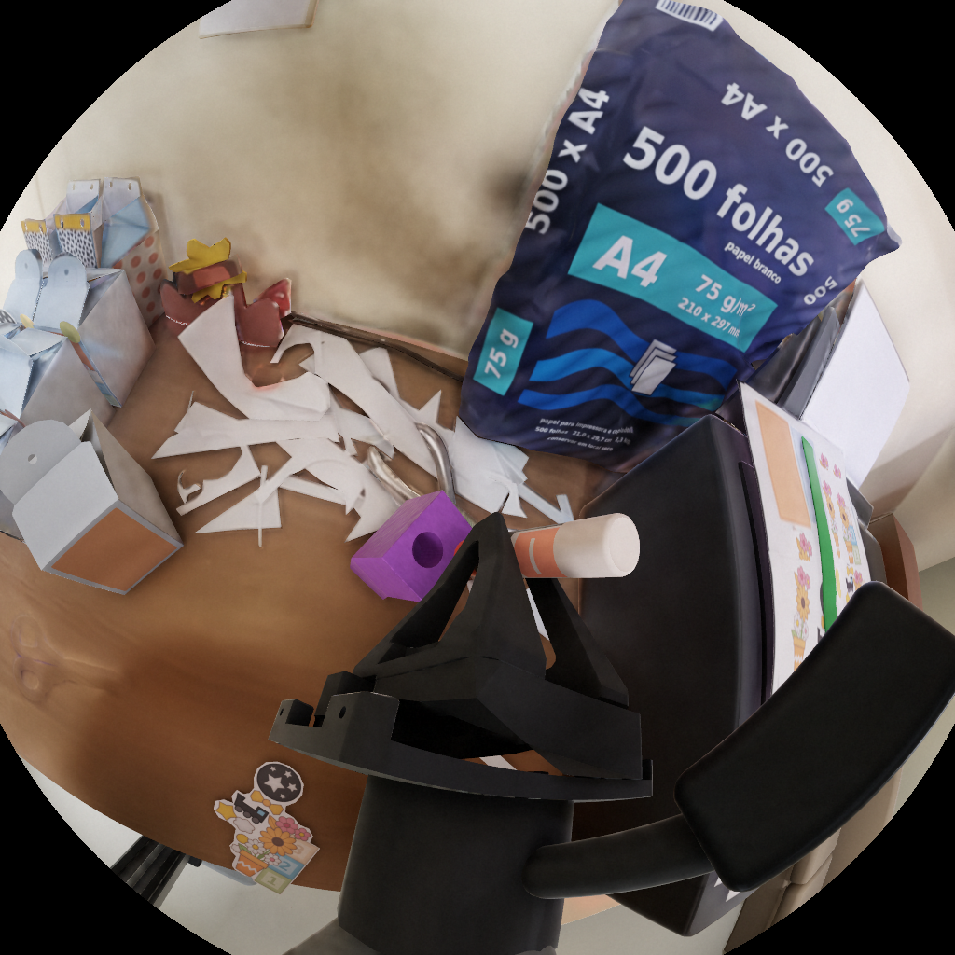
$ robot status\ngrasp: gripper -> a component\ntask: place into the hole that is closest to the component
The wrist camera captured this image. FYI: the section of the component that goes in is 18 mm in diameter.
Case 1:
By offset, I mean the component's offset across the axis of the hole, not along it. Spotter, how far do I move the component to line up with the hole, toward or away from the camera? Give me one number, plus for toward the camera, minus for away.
+2.3 mm
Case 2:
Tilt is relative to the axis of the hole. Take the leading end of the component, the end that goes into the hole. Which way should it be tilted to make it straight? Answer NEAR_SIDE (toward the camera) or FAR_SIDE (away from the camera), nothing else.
NEAR_SIDE
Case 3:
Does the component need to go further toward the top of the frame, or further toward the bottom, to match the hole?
Further toward the top
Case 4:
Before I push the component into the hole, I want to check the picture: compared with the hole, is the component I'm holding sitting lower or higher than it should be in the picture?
lower
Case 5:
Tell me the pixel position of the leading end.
[469, 557]
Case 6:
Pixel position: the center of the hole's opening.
[428, 549]
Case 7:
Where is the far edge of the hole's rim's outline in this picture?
[443, 549]
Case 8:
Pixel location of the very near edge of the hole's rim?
[412, 550]
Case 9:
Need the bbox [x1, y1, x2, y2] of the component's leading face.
[452, 538, 484, 575]
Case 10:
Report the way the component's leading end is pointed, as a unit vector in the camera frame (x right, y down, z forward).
[-0.55, 0.21, 0.81]
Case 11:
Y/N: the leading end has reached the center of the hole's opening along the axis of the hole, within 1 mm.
No
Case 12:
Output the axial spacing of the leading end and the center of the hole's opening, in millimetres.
30.1
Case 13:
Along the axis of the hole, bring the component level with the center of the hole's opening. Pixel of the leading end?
[432, 558]
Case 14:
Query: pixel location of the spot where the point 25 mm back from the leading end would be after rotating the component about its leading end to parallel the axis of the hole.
[508, 555]
